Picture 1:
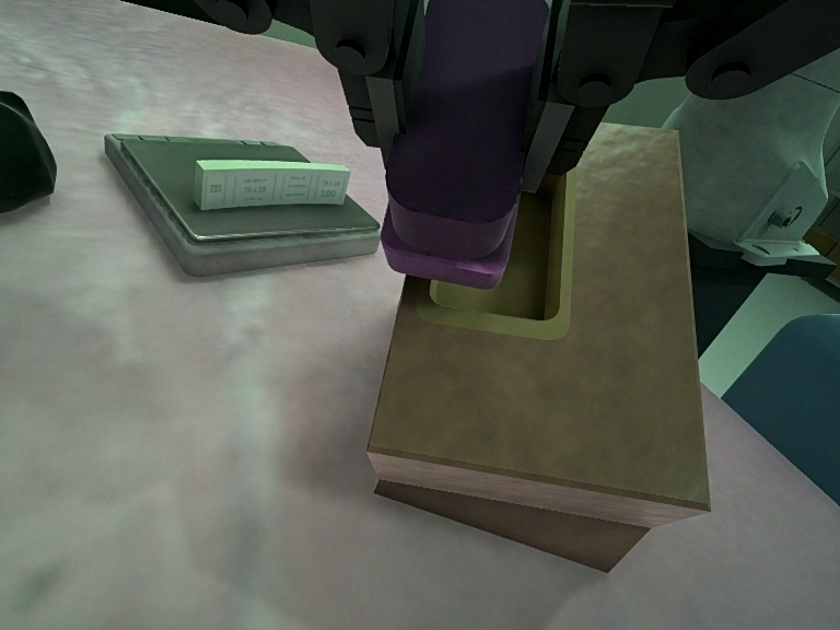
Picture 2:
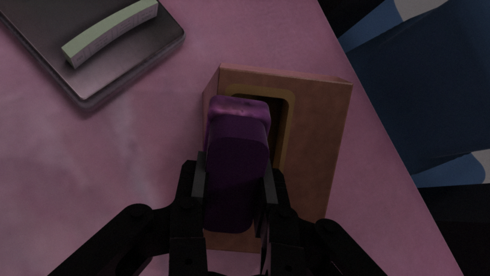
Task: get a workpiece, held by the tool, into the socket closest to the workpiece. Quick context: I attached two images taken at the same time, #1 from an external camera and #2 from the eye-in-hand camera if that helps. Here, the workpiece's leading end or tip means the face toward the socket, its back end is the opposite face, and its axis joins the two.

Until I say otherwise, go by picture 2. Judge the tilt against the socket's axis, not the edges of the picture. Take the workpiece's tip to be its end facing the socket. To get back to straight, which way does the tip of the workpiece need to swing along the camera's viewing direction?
Away from the camera

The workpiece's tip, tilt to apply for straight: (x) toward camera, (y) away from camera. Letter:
y

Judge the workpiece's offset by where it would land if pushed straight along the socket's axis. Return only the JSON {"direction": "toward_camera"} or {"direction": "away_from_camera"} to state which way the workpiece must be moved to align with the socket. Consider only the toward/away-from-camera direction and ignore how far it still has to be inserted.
{"direction": "away_from_camera"}

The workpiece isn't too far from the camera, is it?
No, it isn't.

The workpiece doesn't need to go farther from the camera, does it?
Yes, it does.

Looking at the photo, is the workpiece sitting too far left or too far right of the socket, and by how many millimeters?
Too far left, 13 mm

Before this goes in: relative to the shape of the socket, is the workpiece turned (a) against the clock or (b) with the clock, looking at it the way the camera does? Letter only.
b

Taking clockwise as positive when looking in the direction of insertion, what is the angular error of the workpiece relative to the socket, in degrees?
2°

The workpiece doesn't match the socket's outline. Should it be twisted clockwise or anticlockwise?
anticlockwise
